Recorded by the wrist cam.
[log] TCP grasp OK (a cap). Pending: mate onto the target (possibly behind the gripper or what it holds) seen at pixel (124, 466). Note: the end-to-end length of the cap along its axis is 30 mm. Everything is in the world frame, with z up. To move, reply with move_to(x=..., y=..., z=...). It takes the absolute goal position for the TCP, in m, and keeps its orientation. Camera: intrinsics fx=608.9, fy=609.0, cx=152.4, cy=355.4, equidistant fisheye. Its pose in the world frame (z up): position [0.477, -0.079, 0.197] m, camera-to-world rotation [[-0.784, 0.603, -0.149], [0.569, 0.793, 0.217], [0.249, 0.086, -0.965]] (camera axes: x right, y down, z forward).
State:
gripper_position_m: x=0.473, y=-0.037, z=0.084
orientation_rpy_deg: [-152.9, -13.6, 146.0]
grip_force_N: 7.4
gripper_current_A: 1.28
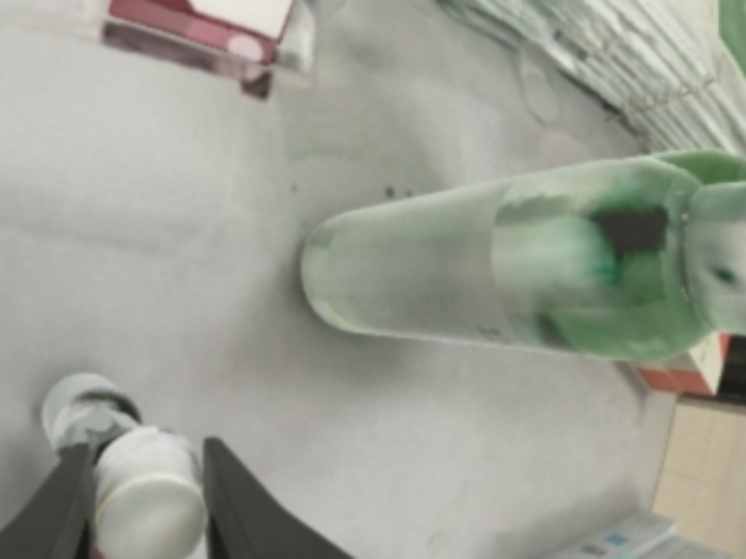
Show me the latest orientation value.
[-152.9, -13.6, 146.0]
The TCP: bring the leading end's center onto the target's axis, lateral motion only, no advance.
move_to(x=0.475, y=-0.039, z=0.084)
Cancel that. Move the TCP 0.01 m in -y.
move_to(x=0.473, y=-0.047, z=0.084)
